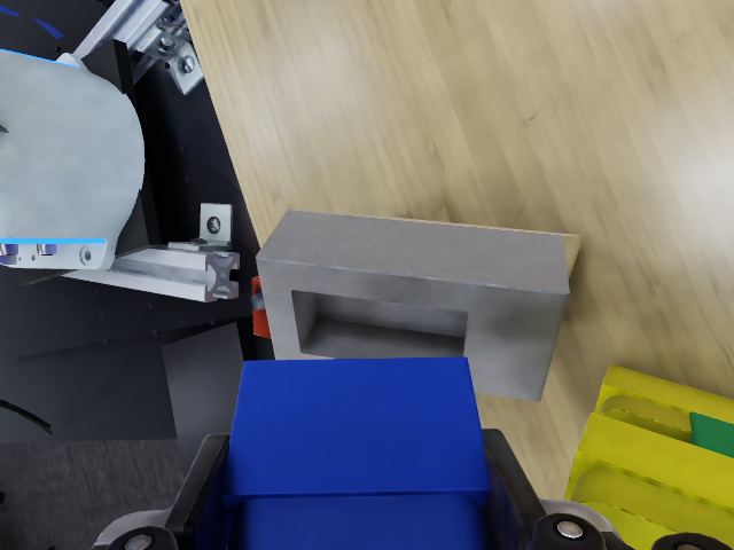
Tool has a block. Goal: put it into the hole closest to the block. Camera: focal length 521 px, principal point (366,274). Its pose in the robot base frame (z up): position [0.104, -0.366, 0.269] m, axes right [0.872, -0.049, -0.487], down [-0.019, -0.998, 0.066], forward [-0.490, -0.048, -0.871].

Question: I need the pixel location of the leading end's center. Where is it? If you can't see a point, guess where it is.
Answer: (356,389)
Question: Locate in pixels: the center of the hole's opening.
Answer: (377,334)
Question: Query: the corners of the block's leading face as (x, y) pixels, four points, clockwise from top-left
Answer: (243,360), (468,356), (455,415), (259,419)
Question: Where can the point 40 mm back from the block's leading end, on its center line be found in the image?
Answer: (358,527)
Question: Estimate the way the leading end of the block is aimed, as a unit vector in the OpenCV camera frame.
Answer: [-0.02, -0.69, 0.72]
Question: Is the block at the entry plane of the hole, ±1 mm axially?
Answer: No
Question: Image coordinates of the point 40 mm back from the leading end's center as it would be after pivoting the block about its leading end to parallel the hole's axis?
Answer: (317,516)
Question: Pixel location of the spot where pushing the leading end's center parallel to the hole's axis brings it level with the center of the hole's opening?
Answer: (383,302)
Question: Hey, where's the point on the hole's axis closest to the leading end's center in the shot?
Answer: (351,421)
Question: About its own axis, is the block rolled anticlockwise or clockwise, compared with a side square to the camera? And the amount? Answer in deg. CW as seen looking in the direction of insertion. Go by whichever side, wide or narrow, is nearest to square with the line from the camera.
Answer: Anticlockwise, 1 degree
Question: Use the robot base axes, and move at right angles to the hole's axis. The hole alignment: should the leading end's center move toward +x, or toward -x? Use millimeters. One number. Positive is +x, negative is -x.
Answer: -7.1
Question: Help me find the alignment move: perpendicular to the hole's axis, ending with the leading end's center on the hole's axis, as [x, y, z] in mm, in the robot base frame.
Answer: [-7.1, -13.0, -7.3]
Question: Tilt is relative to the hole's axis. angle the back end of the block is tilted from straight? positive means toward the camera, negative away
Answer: -3°
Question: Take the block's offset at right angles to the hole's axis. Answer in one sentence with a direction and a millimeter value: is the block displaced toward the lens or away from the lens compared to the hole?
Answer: It is displaced 16.5 mm toward the lens.
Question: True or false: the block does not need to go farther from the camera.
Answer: False
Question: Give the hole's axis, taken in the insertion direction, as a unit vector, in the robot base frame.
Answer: [-0.17, 0.55, -0.82]
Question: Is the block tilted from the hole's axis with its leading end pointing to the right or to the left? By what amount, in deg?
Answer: Left, 15 degrees
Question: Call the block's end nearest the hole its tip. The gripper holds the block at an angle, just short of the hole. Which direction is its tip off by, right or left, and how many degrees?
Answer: Left, 15 degrees
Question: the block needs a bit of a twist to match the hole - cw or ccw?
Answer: ccw
